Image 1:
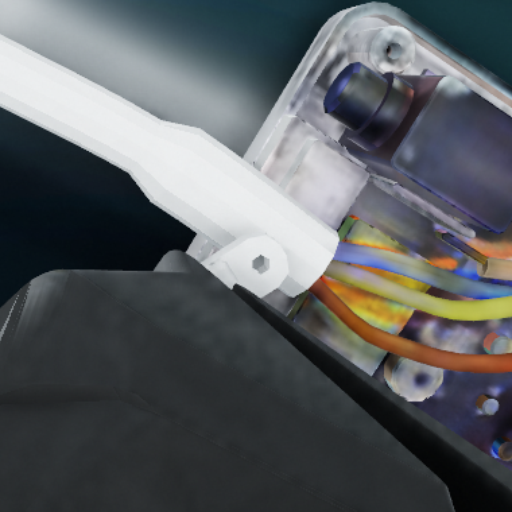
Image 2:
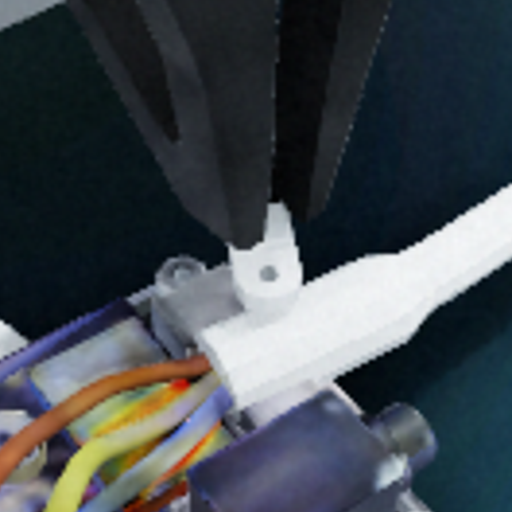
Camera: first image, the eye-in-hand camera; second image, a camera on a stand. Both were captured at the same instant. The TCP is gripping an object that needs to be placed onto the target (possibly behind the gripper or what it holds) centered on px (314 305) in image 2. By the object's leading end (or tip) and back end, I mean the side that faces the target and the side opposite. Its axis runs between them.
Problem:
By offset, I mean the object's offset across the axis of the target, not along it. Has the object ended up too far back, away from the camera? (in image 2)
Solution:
Yes

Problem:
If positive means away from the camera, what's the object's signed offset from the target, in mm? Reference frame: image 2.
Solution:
+7.8 mm

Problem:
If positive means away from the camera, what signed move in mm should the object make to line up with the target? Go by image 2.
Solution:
-7.8 mm

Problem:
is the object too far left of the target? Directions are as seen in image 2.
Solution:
yes

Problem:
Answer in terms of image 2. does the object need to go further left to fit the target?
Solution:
no

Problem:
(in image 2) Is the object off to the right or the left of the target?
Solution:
It's off to the left.
